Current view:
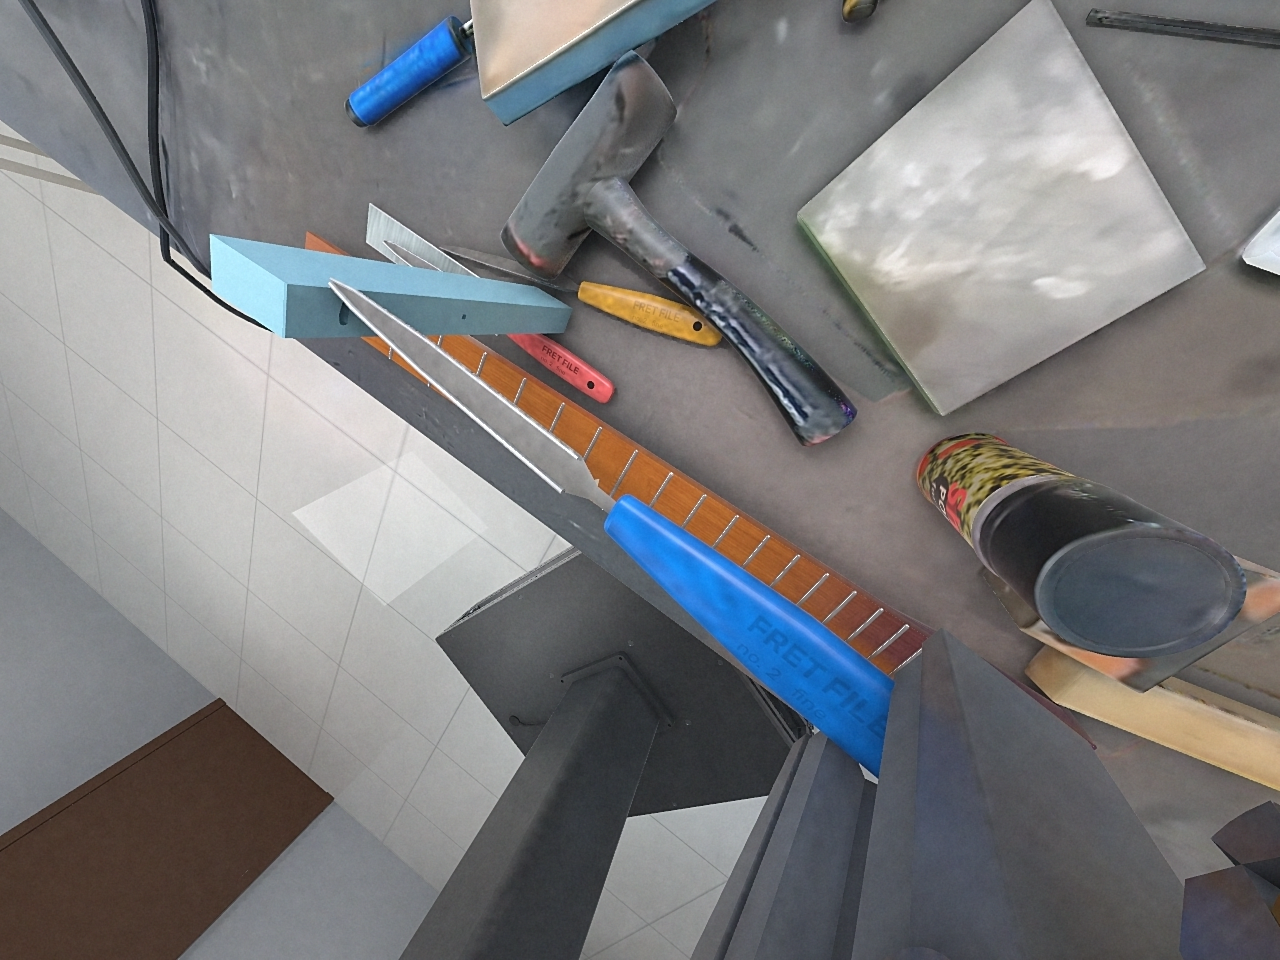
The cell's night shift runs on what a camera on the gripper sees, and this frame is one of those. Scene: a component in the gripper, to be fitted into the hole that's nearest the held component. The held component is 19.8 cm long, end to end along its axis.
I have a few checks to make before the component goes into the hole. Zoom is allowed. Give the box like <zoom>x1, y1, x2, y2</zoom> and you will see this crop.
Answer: <zoom>270, 180, 420, 330</zoom>
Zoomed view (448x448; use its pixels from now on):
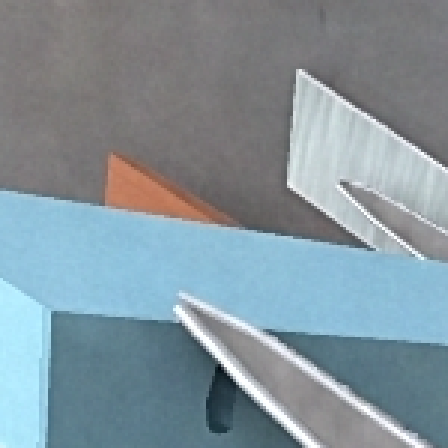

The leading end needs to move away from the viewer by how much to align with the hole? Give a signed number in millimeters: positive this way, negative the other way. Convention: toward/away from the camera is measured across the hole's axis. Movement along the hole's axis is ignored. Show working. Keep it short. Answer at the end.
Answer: Leading end at [182, 304], hole at [221, 396]
Gap along the axis ≈ 0.9 mm
Pushed straight in, it lands at [175, 300]
Its miss has a component of 91.2 px toward the viewer
Scale that way ≈ 9.72 px/mm
Offset = 91.2 / 9.72 = 9.4 mm
Answer: 9.4

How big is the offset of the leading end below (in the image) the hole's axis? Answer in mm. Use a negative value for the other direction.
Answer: -5.7

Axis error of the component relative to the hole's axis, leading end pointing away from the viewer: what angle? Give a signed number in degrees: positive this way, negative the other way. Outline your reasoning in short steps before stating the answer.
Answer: Leading end at [182, 304]
20 mm back along its center line: [303, 403]
If it were straight, that would be at [338, 404]
The difference has a component of 26.8 px toward the viewer
At about 9.3 px/mm, that's 26.8 / 9.3 = 2.9 mm
Its back end leans asin(2.9 / 20) = 8° that way, so its leading end points away from the viewer
Answer: 8

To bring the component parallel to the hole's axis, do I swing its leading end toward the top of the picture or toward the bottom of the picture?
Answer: Down

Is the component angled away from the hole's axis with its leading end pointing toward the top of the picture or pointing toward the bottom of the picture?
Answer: Up

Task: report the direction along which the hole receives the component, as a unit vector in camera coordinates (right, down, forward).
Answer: [-0.84, -0.53, 0.12]

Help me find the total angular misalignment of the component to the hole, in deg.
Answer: 10
